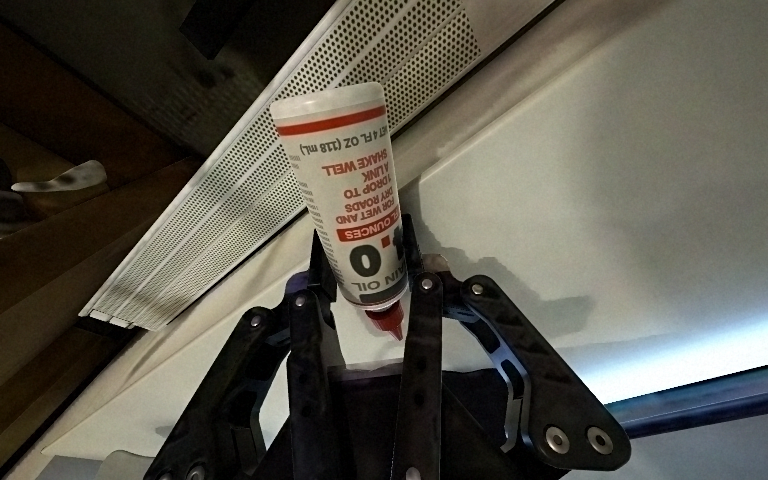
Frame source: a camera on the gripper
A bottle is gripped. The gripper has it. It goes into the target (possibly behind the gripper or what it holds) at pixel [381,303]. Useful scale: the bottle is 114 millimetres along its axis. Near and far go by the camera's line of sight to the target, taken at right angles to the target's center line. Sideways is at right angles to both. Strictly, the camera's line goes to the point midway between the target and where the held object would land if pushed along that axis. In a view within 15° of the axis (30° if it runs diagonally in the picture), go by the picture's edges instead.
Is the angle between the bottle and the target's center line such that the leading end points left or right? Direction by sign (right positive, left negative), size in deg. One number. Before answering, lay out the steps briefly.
Leading end at (379, 300)
50 mm back along its center line: (363, 236)
If it were straight, that would be at (349, 241)
The difference has a component of 14.7 px right
At about 1.92 px/mm, that's 14.7 / 1.92 = 7.7 mm
Its rear end leans asin(7.7 / 50) = 9° that way, so its leading end points left
Answer: -9

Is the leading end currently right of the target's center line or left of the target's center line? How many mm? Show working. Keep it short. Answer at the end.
Leading end at (379, 300), target at (381, 303)
Gap along the axis ≈ 3.4 mm
Pushed straight in, it lands at (381, 303)
Its miss has a component of 0.3 px left
Scale that way ≈ 1.54 px/mm
Offset = 0.3 / 1.54 = 0.2 mm
Answer: left, 0.2 mm

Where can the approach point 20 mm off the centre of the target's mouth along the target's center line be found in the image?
(371, 283)
